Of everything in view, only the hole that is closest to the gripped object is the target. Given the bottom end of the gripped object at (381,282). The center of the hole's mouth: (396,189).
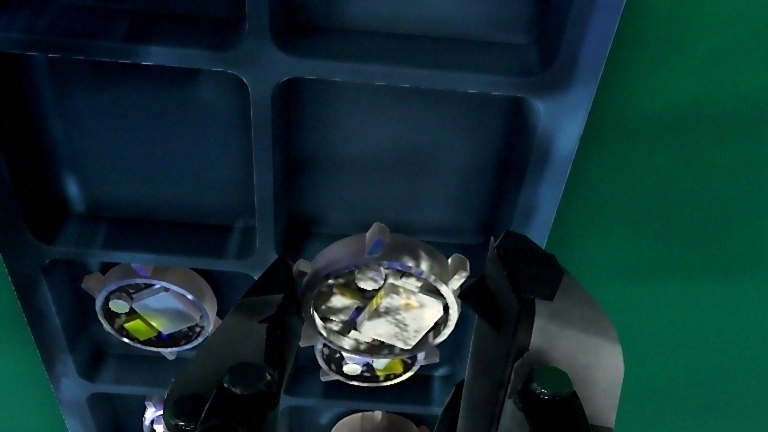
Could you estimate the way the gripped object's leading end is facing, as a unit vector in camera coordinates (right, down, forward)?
[0.03, -0.69, 0.73]

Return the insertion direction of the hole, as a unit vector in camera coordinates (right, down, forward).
[0.02, -0.67, 0.74]

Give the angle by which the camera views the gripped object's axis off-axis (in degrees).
48.8°

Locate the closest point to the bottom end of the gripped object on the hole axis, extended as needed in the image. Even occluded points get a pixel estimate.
(395,259)

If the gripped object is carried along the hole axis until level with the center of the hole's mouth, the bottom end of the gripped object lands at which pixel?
(383,212)

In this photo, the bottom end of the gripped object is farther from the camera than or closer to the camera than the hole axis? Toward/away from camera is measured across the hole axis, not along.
farther

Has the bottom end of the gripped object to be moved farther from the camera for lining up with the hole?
no

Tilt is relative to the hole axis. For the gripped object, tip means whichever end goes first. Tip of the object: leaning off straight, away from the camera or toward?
Toward

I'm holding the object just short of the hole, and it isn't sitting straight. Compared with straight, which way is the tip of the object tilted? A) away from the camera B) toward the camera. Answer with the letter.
B

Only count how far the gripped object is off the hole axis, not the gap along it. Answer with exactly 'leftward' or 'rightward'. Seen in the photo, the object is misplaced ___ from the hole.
leftward
